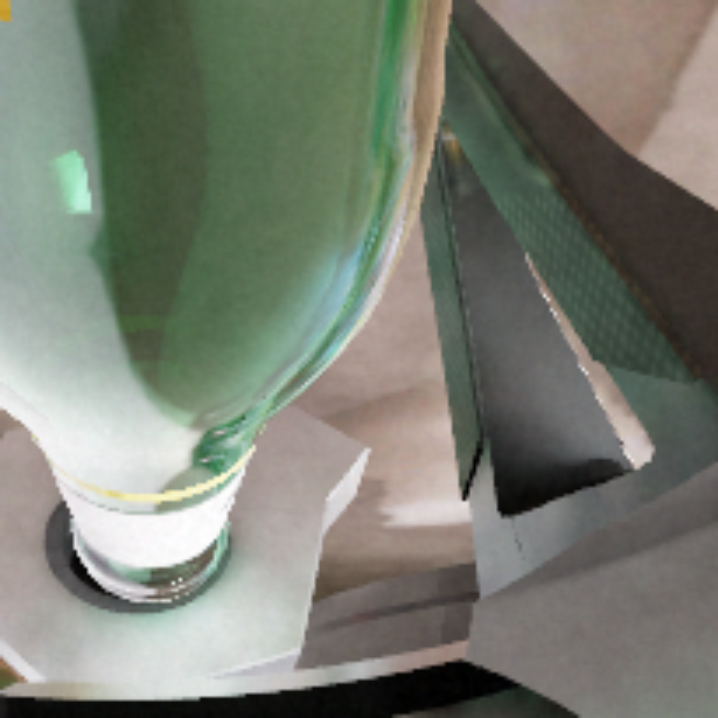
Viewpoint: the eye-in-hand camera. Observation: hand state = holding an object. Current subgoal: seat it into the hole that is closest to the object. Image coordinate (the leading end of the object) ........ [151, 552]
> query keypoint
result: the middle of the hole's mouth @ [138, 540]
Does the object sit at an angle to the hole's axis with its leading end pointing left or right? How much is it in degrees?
0°
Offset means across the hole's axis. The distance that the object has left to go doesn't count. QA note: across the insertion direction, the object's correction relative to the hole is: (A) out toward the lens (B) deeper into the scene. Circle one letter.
B
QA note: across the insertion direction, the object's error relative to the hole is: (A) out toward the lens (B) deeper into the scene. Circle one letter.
A
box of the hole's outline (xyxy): [61, 483, 214, 600]
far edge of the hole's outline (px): [135, 483]
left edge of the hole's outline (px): [61, 540]
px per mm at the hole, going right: 5.0
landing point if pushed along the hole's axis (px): [151, 553]
